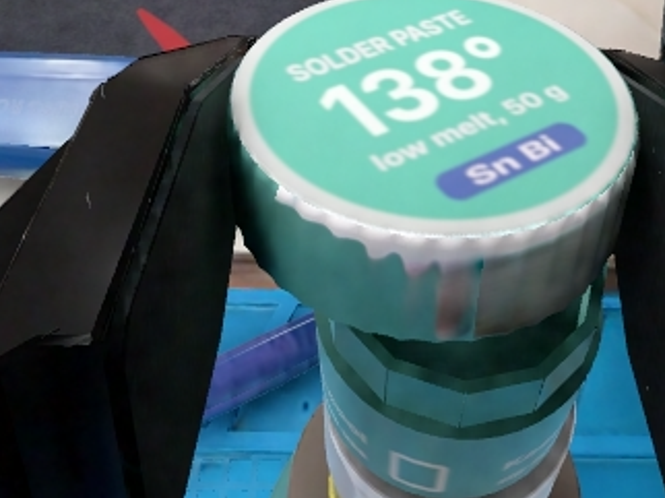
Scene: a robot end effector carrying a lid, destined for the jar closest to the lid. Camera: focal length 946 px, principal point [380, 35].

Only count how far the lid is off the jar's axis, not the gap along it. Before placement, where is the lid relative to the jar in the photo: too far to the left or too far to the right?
It's too far to the left.
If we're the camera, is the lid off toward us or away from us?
toward us
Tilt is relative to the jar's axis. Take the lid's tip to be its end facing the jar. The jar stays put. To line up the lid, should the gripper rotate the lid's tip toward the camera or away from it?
Rotate the tip 12° away from the camera.
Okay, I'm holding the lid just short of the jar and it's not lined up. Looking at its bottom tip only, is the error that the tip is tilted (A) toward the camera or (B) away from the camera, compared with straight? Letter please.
A
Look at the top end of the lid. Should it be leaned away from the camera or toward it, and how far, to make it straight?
Toward the camera, 12 degrees
